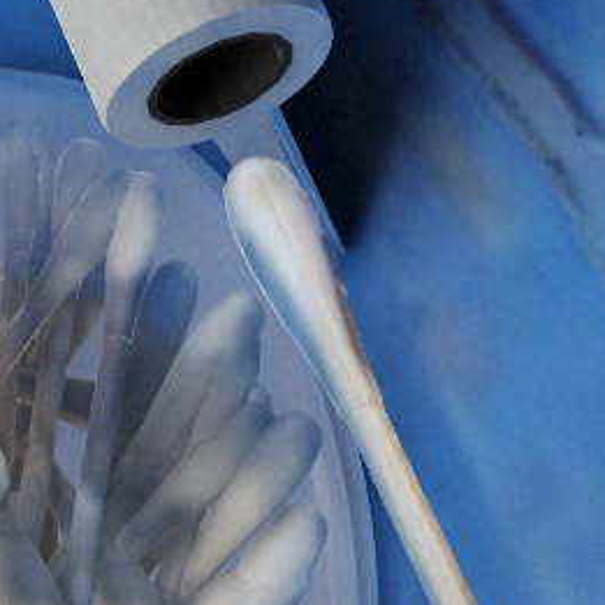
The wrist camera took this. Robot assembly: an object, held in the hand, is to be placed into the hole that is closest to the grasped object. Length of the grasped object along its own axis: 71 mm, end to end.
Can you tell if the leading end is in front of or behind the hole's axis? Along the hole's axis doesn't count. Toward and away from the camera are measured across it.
Behind

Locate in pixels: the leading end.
(246, 163)

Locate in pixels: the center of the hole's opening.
(220, 80)

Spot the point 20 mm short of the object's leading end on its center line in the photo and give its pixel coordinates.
(406, 503)

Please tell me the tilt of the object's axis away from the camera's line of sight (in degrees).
67 deg

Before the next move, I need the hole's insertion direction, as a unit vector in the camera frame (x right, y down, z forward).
[-0.37, -0.83, 0.40]

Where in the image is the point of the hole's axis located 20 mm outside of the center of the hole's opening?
(384, 425)

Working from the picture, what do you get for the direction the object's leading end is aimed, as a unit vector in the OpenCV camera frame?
[-0.37, -0.83, 0.41]

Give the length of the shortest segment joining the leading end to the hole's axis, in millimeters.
4.6 mm
